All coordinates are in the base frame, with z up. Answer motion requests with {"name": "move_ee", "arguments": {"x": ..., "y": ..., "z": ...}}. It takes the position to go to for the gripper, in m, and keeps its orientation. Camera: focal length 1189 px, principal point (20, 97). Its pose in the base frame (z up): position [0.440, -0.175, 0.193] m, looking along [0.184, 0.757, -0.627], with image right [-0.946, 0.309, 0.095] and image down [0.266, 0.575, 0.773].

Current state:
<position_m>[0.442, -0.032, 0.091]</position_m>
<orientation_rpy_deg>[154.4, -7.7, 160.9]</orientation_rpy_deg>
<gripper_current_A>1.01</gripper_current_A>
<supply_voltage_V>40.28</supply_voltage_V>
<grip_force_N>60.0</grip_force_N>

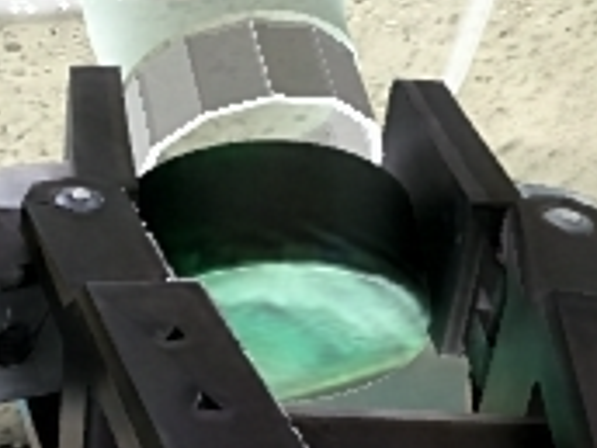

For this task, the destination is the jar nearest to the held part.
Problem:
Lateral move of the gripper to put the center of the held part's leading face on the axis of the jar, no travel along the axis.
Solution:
{"name": "move_ee", "arguments": {"x": 0.440, "y": -0.028, "z": 0.091}}
